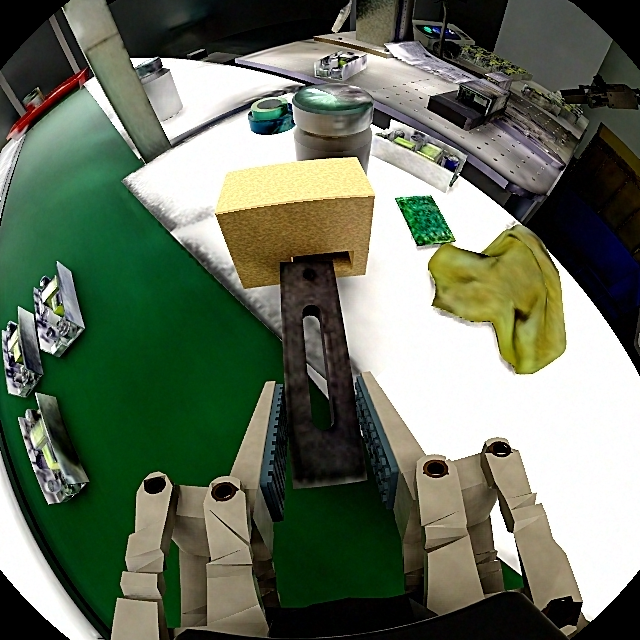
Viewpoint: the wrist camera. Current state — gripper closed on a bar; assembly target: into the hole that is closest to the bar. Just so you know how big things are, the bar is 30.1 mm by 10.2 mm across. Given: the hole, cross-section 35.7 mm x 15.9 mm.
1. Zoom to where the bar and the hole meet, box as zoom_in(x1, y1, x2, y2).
zoom_in(170, 200, 450, 480)
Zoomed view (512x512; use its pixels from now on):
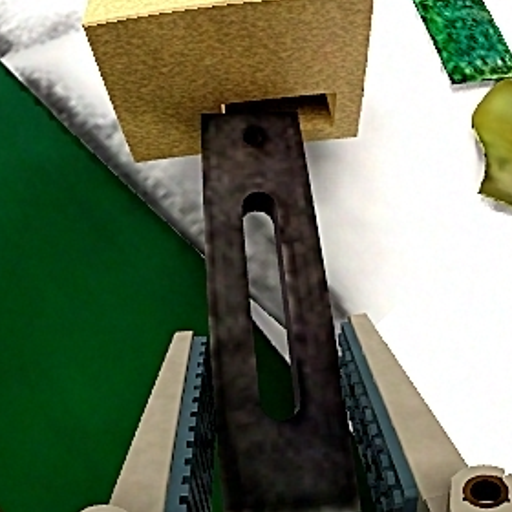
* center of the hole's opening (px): (280, 115)
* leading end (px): (248, 123)
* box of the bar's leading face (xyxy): [200, 111, 297, 135]
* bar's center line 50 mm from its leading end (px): (263, 267)
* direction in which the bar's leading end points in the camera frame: [-0.10, -0.86, 0.50]
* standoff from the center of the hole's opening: 2 mm
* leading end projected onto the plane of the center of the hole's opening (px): (248, 119)
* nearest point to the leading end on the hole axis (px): (280, 119)
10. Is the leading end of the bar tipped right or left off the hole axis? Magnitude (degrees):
right, 0.5 degrees
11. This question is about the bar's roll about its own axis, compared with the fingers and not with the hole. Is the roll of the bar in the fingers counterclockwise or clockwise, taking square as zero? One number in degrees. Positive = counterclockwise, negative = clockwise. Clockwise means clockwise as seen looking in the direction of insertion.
-6.0
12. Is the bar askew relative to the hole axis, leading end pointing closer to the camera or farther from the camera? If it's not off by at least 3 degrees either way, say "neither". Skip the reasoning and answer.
neither
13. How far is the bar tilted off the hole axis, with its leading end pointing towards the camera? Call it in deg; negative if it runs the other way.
1.8
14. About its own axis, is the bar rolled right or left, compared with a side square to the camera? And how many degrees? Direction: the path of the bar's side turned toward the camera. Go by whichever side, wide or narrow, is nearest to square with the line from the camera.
right, 6.2 degrees
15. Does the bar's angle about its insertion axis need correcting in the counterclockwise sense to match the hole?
Yes.
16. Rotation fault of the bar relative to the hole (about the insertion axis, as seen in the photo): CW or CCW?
CW
